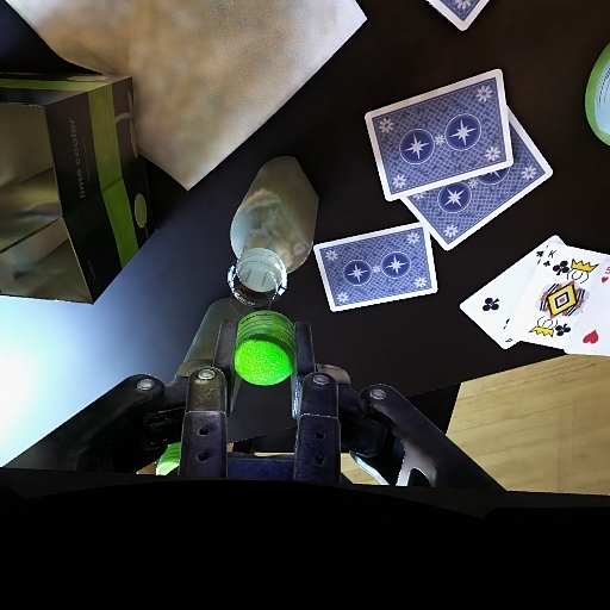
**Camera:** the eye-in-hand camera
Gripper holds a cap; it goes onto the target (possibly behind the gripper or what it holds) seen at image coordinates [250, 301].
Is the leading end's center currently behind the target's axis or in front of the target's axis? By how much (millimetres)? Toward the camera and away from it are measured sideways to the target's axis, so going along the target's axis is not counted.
behind, 1 mm

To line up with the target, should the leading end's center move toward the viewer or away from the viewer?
toward

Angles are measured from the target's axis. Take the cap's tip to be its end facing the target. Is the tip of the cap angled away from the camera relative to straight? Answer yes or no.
yes

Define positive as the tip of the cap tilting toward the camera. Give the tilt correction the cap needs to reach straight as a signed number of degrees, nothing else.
4

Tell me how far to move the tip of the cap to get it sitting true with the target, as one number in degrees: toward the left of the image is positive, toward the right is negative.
-6°

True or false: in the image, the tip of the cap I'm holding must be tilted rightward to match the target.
True

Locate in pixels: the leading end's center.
[265, 336]

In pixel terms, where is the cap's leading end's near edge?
[273, 310]

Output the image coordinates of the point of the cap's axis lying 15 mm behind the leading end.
[264, 357]

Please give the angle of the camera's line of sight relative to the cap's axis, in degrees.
33°

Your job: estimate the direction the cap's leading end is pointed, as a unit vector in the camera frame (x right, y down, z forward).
[-0.05, -0.49, 0.87]

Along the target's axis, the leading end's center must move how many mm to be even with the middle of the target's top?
20 mm

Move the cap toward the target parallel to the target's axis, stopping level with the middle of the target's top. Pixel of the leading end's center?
[271, 310]
